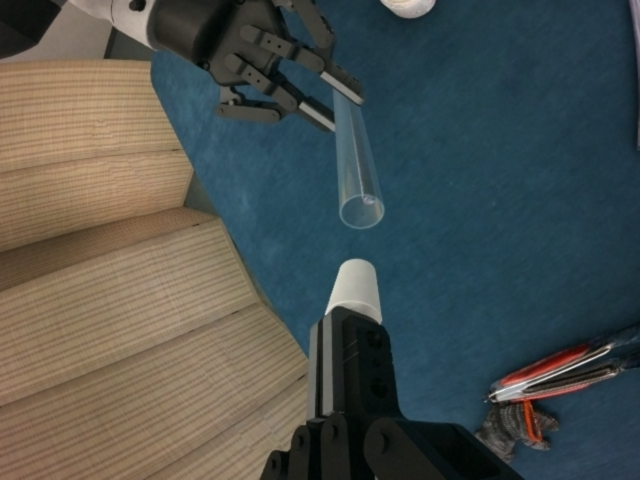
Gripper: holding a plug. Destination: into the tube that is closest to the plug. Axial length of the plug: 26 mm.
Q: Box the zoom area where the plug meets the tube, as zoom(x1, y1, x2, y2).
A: zoom(270, 190, 460, 380)
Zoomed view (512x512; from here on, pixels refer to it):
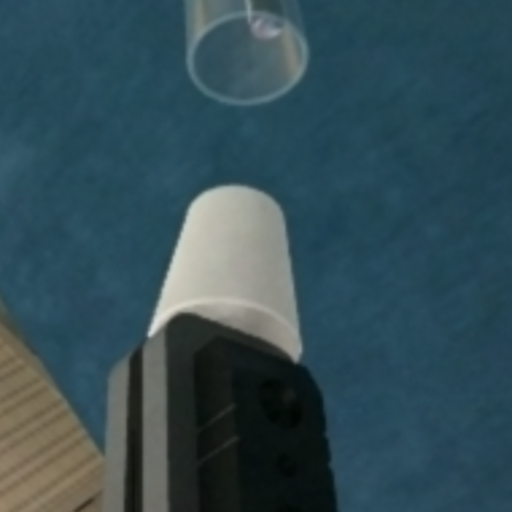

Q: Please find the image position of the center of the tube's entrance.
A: (248, 61)

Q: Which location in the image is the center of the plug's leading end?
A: (235, 218)

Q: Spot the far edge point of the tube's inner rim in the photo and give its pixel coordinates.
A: (252, 101)

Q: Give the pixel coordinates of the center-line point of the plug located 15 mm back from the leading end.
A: (229, 290)

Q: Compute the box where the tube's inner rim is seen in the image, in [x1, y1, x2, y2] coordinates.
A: [194, 18, 301, 101]

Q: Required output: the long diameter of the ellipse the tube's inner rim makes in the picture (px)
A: 108

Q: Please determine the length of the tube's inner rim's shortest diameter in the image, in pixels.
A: 83

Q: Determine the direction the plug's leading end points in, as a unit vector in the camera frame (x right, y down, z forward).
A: [0.15, -0.62, 0.77]

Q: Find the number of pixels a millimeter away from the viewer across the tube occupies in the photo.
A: 4.5

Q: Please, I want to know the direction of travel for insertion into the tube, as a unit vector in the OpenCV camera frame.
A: [0.02, -0.70, 0.72]

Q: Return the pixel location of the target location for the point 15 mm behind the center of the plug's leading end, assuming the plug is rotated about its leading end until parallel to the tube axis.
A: (241, 297)

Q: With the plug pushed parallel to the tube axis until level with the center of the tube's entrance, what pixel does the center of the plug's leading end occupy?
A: (226, 100)

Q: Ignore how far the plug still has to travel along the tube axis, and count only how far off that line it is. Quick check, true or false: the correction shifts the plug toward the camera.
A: True

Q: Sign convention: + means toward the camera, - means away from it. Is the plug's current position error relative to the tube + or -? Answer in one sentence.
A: The error is -.

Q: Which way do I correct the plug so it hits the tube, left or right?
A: right

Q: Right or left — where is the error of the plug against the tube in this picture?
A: Left

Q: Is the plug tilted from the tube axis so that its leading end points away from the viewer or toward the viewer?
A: Away

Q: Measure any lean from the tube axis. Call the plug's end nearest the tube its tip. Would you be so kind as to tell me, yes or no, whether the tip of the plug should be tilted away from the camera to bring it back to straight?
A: No

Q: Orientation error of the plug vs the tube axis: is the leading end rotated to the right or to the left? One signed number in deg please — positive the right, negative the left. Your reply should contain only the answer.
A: +6.3
